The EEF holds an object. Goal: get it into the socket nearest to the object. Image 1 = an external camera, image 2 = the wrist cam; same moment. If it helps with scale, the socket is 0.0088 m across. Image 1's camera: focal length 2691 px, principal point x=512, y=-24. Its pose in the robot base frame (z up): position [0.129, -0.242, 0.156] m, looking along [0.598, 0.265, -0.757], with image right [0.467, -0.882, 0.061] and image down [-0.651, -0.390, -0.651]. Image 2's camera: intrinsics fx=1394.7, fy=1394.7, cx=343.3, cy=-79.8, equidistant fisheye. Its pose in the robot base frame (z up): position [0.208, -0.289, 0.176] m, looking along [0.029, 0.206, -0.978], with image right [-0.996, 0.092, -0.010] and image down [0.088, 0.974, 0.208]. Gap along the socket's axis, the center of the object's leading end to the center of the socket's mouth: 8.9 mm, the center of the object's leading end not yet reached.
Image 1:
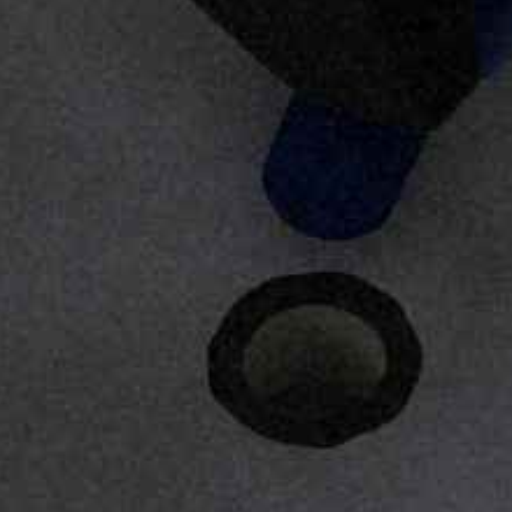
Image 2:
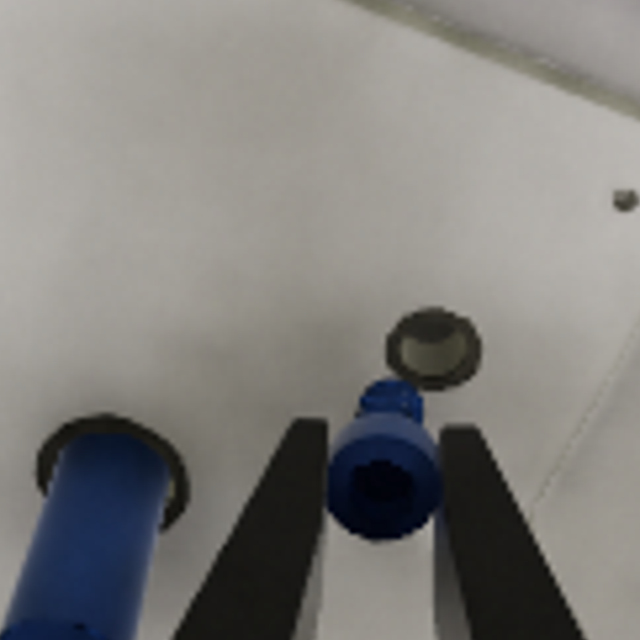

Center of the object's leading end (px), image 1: x=329, y=184
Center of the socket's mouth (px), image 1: x=314, y=356
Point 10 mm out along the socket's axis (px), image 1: x=315, y=263
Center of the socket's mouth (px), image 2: x=433, y=351
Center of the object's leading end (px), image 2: x=391, y=407
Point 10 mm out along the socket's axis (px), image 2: x=437, y=390
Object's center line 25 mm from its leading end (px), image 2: x=382, y=480
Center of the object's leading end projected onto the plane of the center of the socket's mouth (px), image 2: x=389, y=371
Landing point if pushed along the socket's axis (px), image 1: x=327, y=269

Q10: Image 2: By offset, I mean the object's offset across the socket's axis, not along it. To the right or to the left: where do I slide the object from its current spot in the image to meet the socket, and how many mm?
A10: To the right, 6 mm

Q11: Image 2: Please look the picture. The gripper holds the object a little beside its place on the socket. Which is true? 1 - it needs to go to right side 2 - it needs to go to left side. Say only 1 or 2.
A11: 1

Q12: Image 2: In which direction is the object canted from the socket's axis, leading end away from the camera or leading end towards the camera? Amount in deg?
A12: Away, 13°

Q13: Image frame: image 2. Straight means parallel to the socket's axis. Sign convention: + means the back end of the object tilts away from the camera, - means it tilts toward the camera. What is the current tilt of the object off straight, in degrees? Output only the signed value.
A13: -13

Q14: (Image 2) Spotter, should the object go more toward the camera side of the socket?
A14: Yes

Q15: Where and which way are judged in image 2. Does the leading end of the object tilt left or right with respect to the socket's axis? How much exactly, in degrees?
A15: Right, 3°

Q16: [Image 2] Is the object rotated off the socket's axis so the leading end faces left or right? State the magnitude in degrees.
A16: Right, 3°
